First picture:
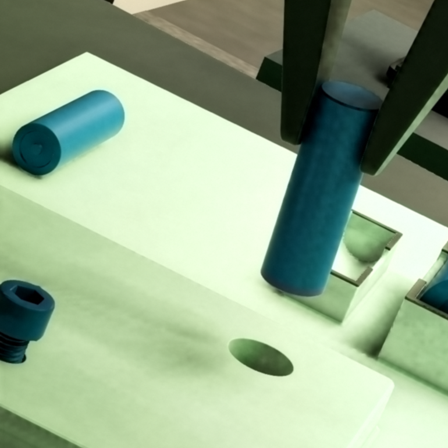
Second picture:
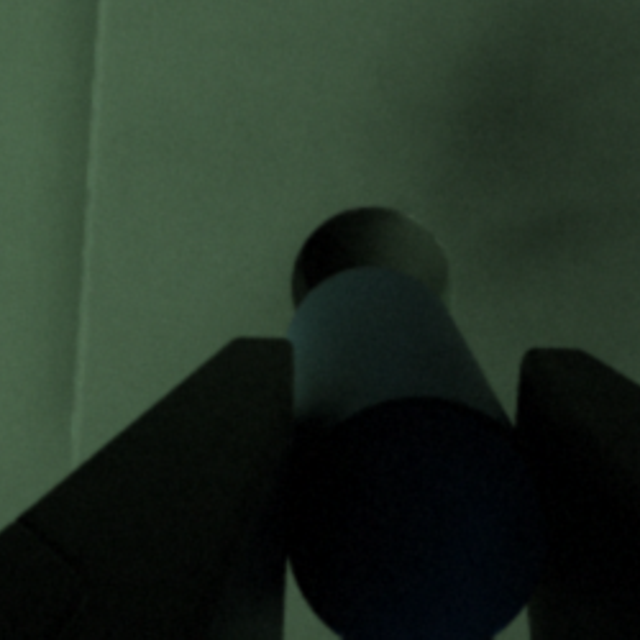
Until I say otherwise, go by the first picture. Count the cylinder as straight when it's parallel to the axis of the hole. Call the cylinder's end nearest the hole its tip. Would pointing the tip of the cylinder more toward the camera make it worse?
No
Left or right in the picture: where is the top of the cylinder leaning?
Left
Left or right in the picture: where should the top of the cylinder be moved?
Right
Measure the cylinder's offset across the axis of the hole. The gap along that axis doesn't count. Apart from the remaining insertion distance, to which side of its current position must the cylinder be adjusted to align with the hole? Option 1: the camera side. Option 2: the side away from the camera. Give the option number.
1
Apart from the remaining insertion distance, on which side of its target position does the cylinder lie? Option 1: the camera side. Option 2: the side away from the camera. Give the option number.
2
